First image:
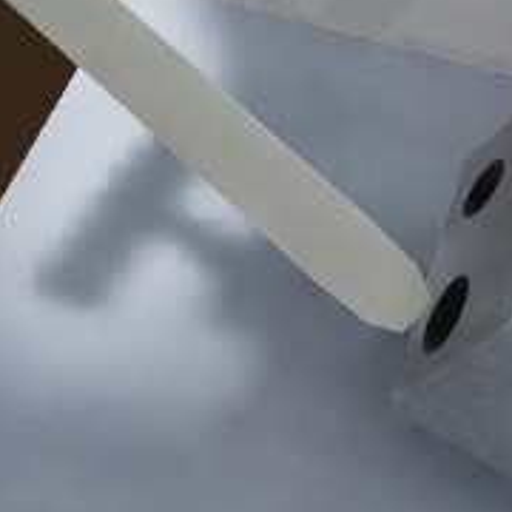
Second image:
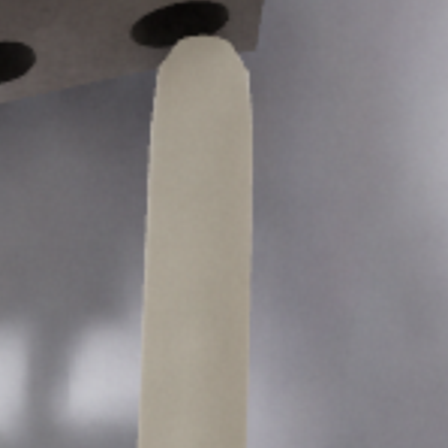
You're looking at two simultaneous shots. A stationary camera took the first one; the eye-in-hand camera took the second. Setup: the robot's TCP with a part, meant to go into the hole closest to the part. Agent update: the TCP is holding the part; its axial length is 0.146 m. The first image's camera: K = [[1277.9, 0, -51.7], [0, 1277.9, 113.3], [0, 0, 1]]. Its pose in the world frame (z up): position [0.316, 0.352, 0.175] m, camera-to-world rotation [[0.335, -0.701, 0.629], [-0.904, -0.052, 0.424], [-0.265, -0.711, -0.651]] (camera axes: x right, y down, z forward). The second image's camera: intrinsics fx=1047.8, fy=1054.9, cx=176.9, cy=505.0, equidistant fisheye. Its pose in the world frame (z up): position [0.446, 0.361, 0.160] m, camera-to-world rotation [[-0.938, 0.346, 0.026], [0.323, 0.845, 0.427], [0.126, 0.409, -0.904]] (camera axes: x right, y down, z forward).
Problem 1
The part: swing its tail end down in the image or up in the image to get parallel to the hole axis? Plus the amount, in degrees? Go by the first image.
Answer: Down, 12°

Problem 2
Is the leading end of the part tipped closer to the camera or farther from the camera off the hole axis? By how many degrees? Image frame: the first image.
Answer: Closer, 9°

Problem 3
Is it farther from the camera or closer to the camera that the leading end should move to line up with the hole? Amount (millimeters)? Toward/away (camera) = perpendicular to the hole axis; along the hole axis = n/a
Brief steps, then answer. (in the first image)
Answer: The first image: leading end at (416, 315), hole at (445, 313)
The second image: leading end at (204, 46), hole at (180, 24)
Let g be the gap along the axis, d the offset away from the first image's camera, and s the offset downward in the first image
s ≈ 2.1 mm
In the first image it looks 3.1 mm out along the axis: 0.95 g + 0.31 d = 3.1
In the second image it looks 2.1 mm across the axis (right is positive): -0.73 d + 0.69 s = 2.1
Solving: g = 3.6 mm, d = -0.9 mm
Answer: Farther, 0.9 mm

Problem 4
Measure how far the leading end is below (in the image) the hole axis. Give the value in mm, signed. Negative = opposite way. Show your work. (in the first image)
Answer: Leading end at (416, 315), hole at (445, 313)
Gap along the axis ≈ 3.5 mm
Pushed straight in, it lands at (439, 328)
Its miss has a component of 15.8 px down in the image
Scale that way ≈ 7.4 px/mm
Offset = 15.8 / 7.4 = 2.1 mm
Answer: +2.1

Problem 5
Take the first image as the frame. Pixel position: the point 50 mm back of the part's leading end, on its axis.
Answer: (141, 71)

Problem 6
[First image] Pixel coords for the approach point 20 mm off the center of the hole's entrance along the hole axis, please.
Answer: (314, 239)

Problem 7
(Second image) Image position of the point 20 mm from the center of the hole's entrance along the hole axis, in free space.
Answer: (219, 160)

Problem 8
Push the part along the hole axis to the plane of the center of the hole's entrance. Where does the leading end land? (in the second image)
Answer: (197, 23)
